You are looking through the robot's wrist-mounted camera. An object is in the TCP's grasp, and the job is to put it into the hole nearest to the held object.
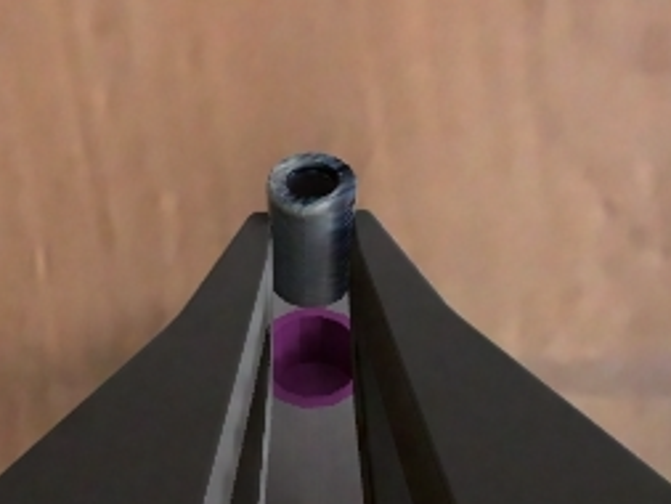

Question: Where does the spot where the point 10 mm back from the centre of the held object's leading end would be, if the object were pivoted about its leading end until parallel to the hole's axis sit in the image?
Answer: [311, 222]

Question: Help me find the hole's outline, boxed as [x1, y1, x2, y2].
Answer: [264, 316, 361, 396]

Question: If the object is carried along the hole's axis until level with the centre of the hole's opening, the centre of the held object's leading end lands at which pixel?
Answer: [311, 373]

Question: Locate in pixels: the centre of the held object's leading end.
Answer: [311, 276]

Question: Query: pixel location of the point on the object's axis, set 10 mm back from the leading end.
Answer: [311, 225]

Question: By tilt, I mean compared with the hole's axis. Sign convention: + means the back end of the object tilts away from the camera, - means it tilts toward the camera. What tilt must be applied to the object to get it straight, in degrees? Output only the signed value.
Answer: +3

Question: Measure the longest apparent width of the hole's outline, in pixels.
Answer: 98

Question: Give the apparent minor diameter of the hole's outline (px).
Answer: 80

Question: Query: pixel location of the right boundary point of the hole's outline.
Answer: [362, 353]

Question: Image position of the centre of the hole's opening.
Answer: [313, 354]

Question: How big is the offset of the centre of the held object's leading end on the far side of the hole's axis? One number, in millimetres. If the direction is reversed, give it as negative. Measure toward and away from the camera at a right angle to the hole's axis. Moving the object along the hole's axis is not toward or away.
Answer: -3.8

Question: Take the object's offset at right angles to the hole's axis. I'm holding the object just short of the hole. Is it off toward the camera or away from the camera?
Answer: It's off toward the camera.
